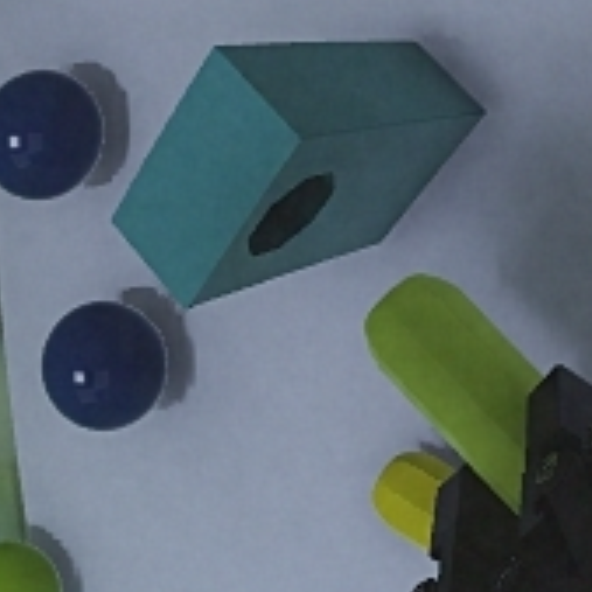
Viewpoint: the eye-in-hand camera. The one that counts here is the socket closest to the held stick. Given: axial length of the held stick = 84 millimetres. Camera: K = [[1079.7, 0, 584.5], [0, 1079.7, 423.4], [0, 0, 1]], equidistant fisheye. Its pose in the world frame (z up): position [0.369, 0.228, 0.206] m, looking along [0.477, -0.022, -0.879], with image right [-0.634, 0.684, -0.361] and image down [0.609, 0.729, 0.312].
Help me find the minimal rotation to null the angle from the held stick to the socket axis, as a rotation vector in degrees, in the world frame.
[0, 0, 0]
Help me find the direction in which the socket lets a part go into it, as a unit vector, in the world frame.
[0.00, -1.00, 0.00]
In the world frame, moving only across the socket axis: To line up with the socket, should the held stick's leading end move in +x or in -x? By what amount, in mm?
+x, 0.5 mm
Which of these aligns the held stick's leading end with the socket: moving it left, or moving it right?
left
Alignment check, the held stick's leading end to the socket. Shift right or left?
left
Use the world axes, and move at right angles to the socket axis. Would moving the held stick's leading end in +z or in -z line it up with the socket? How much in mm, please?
+z, 4.4 mm
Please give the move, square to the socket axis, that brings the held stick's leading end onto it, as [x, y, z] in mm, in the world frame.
[0.5, 0.0, 4.4]
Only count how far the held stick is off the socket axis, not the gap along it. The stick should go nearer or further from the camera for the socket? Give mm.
Nearer, 3.5 mm.
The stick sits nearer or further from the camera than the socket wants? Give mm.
Further, 3.5 mm.
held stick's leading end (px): (391, 300)
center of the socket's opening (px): (292, 214)
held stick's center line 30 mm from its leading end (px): (508, 423)
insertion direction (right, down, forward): [-0.68, -0.73, 0.02]
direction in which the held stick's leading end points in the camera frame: [-0.69, -0.72, 0.02]
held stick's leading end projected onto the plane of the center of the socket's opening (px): (308, 208)
